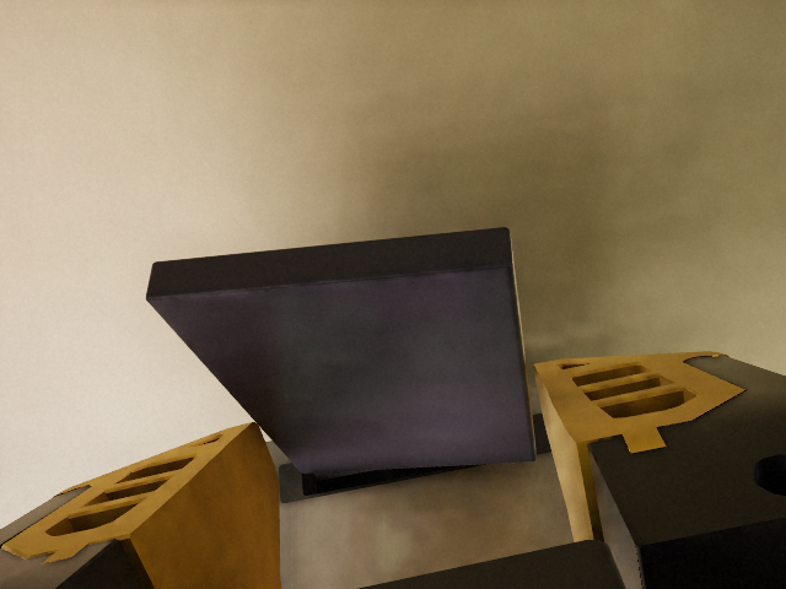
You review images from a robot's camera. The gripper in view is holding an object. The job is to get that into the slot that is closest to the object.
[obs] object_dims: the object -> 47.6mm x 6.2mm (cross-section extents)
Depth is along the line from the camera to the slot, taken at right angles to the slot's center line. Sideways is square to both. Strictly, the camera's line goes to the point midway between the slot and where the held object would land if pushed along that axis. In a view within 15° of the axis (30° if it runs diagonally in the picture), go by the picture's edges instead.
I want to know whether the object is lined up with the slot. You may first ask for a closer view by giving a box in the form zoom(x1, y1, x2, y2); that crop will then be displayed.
zoom(190, 109, 670, 589)
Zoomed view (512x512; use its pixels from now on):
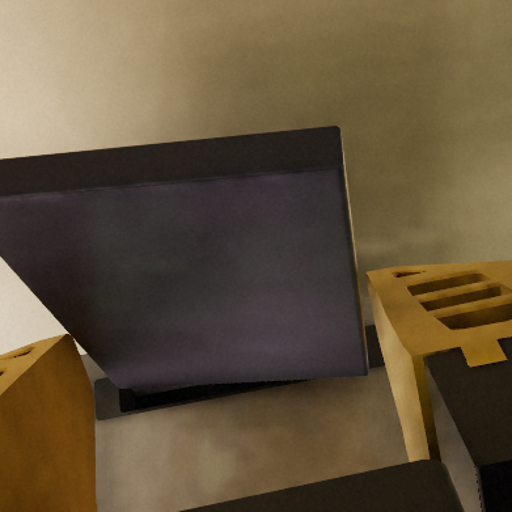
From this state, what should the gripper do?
Twist the object 8° counterclockwise, as seen from its back end. Then push it straight in.
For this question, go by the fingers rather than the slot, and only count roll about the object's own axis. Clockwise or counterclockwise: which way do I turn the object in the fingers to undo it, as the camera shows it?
counterclockwise
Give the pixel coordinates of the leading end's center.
(240, 367)
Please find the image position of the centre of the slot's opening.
(240, 372)
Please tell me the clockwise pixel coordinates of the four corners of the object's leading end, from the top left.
(119, 358), (366, 344), (369, 377), (117, 389)
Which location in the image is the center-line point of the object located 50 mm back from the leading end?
(180, 245)
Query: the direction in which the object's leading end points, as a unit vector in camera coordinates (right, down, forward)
[0.19, 0.51, 0.84]
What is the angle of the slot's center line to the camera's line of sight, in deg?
22°
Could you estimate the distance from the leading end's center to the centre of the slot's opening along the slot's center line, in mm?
2.9 mm
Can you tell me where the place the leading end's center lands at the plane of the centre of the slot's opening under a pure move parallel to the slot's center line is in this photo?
(242, 372)
